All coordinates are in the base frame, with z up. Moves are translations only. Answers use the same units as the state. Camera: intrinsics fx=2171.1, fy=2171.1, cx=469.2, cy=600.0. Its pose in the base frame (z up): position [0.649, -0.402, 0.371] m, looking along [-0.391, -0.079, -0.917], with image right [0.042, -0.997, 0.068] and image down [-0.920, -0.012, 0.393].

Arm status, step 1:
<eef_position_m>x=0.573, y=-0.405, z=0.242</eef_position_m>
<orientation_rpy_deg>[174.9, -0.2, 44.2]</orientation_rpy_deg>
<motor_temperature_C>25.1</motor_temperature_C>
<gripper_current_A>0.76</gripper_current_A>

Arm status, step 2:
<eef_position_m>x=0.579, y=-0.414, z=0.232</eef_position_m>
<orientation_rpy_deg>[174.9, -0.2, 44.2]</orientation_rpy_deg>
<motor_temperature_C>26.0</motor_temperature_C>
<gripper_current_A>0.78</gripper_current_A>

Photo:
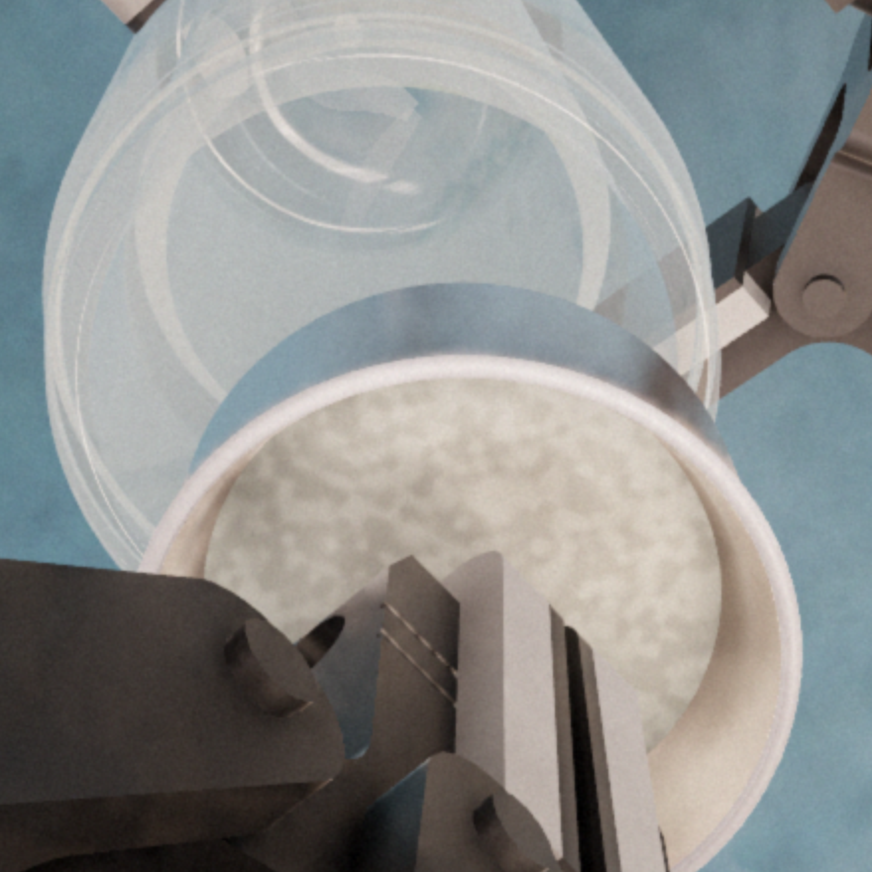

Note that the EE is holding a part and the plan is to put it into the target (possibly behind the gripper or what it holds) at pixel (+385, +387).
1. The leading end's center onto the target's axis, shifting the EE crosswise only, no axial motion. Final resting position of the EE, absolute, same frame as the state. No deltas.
x=0.587, y=-0.408, z=0.232
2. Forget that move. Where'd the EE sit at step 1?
x=0.573, y=-0.405, z=0.242
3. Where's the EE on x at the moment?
0.579
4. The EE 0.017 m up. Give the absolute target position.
x=0.579, y=-0.414, z=0.249
